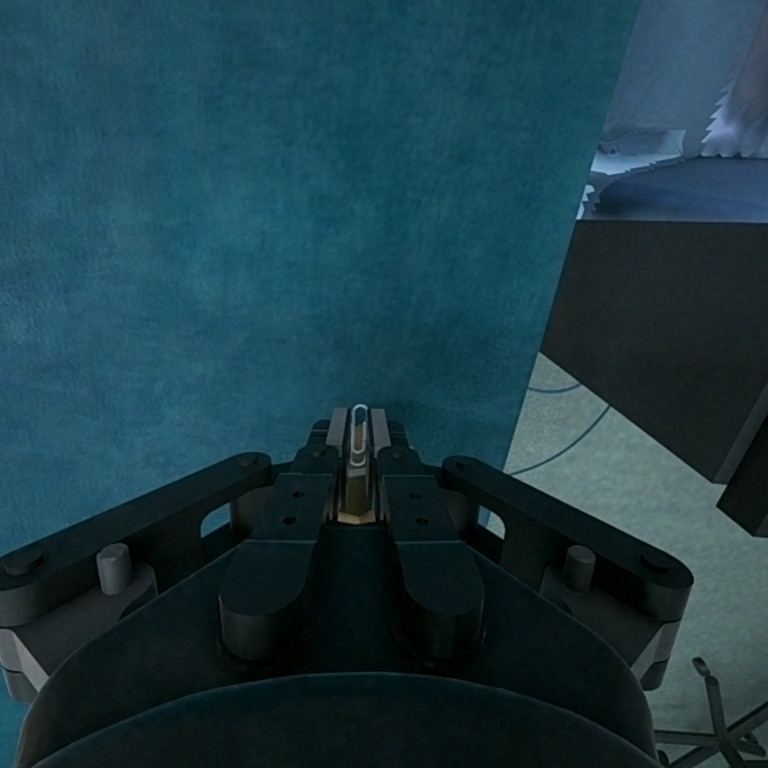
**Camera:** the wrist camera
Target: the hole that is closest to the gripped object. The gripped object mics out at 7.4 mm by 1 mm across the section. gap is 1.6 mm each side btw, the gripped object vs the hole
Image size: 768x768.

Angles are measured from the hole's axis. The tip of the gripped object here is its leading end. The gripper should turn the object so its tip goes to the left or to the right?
So the tip goes to the right.
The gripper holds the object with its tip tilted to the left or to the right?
The tip is tilted to the left.
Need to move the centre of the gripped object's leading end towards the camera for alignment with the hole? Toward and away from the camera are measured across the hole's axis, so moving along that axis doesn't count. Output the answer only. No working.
Yes
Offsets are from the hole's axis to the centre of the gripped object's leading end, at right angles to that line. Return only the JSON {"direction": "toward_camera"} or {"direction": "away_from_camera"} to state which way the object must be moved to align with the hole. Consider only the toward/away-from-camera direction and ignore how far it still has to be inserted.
{"direction": "toward_camera"}
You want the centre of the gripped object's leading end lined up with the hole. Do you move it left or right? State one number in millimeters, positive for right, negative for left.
0.2
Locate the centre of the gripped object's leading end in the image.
(357, 466)
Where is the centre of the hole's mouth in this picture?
(359, 471)
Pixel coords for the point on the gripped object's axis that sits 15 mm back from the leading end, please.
(358, 434)
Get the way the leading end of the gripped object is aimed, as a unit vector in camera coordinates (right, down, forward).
[-0.05, 0.93, 0.37]
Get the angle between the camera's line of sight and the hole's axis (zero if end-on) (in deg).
55.7
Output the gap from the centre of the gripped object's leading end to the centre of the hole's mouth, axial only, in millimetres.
0.8
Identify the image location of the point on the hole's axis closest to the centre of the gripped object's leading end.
(359, 470)
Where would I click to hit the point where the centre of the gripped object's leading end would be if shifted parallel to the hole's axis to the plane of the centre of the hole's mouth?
(358, 467)
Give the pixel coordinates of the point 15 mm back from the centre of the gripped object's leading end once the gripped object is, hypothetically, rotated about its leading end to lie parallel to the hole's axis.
(351, 434)
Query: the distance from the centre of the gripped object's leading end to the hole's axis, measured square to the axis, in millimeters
3.3
